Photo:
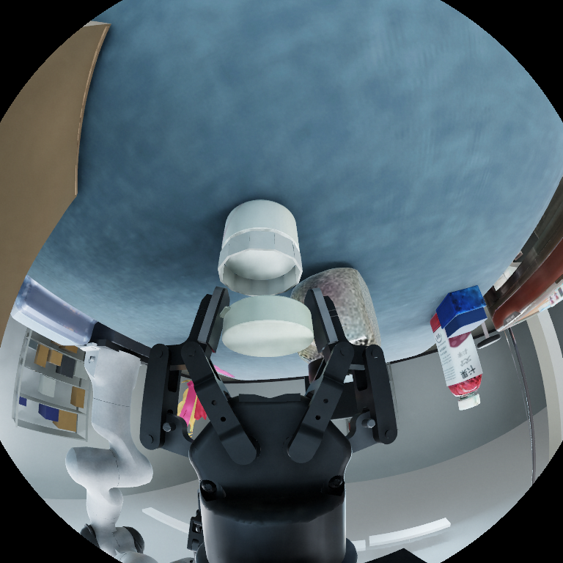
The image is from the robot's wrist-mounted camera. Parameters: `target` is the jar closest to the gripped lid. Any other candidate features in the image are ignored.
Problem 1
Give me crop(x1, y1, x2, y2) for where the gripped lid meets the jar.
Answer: crop(210, 230, 350, 370)
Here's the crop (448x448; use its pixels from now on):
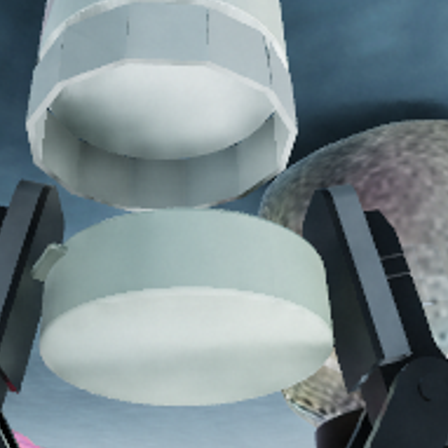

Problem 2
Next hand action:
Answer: Swing the gripped lid's back end 5° further from the camera, pivoting on its leading end. Shift the gripped lid 4.4 mm to the left and 14.2 mm nearer to the camera. Then slide it straight on.
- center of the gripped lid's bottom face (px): (185, 284)
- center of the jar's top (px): (161, 147)
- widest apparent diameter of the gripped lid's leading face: 277 px
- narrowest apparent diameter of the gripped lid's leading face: 135 px
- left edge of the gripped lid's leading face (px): (47, 283)
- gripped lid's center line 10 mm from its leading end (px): (185, 331)
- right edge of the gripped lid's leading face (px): (322, 282)
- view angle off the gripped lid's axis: 62°
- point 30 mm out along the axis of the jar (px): (160, 293)
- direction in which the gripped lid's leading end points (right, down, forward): [-0.05, -0.79, 0.61]

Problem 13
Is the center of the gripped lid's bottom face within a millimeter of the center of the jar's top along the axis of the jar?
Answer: no
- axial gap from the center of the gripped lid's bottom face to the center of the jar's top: 22.2 mm
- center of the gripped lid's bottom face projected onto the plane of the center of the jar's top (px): (183, 186)
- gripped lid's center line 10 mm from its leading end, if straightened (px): (186, 333)
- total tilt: 5°
